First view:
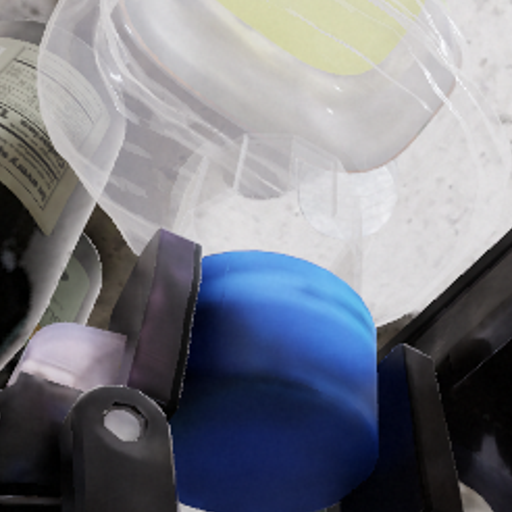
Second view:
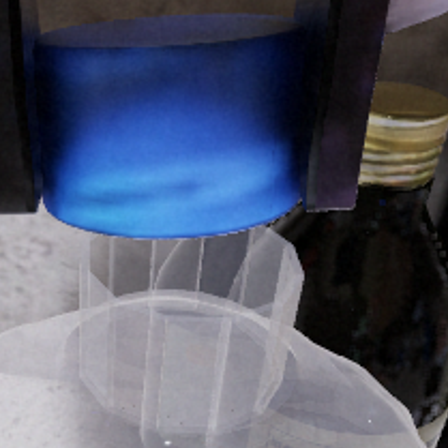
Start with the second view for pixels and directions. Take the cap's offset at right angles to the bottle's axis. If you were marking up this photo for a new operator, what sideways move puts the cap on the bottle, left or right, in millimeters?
Right, 4 mm
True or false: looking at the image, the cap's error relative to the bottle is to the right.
False
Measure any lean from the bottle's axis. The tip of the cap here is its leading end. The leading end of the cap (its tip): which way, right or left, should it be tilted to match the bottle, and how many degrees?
Left, 5°
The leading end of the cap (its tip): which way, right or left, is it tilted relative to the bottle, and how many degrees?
Right, 5°
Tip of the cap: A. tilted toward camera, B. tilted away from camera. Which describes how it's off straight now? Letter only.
A
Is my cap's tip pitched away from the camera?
No.
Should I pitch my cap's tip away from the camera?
Yes.
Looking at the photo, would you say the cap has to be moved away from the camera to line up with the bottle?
No
